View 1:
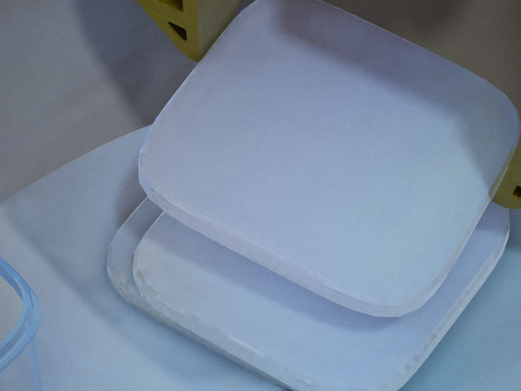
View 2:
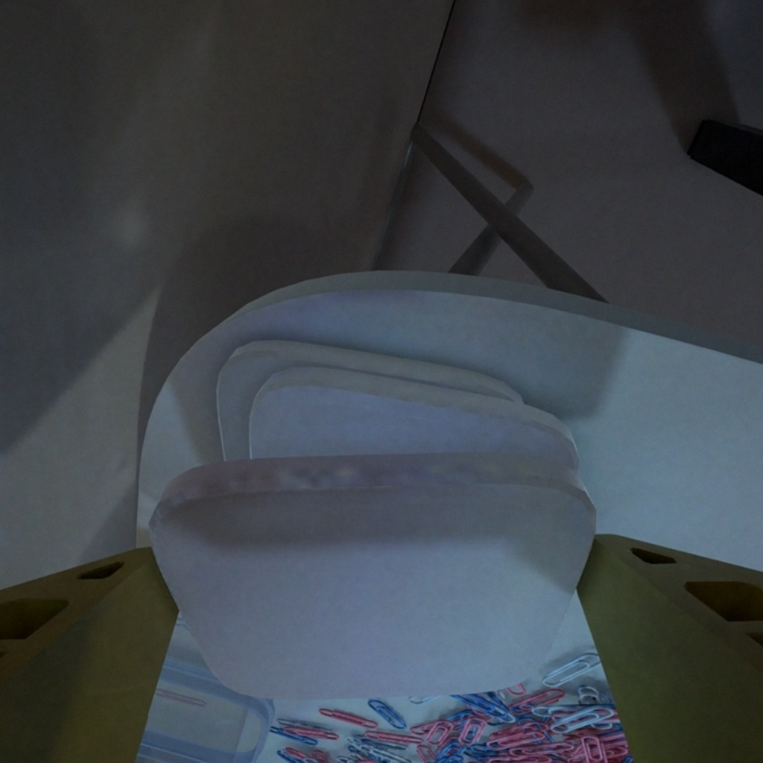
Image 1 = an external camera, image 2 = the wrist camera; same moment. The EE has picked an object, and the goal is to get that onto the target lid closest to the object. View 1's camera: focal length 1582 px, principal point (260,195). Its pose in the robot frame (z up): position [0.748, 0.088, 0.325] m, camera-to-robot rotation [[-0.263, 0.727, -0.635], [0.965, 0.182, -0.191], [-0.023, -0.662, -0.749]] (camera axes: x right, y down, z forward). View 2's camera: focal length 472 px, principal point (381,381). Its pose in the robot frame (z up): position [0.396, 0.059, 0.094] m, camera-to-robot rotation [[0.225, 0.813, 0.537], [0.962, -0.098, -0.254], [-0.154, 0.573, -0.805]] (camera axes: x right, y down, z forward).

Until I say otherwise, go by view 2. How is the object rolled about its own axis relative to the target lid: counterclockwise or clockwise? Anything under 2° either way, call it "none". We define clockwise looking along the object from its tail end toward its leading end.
counterclockwise
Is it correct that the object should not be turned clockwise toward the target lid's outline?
No
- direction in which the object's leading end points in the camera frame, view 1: [-0.13, 0.59, 0.80]
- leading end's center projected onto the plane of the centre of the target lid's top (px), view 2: (392,499)
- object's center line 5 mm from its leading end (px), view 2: (376,611)
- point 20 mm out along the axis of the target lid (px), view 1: (323,184)
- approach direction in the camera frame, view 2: [0.15, -0.57, 0.80]
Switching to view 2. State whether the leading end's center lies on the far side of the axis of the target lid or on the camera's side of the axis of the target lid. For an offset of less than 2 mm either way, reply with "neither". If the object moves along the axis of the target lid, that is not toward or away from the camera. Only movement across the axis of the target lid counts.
camera's side
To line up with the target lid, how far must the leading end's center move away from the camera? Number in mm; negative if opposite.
7
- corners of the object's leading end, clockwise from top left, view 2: (129,461), (611,448), (529,668), (227,678)
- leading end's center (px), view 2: (376,589)
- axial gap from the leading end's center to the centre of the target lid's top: 25 mm
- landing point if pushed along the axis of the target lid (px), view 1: (331,216)
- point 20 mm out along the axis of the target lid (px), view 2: (384,585)
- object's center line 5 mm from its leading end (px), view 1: (335,138)
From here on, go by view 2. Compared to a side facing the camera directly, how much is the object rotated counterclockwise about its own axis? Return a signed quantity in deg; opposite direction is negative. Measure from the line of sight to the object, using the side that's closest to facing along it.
0
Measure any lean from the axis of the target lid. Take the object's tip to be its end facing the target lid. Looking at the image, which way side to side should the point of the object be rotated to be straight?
Right
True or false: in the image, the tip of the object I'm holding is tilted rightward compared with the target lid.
False
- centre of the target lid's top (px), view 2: (396,516)
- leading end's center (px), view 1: (332,150)
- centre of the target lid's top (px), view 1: (323,235)
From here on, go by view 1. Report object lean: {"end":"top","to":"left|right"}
{"end":"top","to":"right"}
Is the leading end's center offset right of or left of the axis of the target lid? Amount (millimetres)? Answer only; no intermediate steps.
2 mm right
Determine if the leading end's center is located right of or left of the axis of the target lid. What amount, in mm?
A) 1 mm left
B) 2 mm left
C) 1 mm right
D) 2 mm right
D
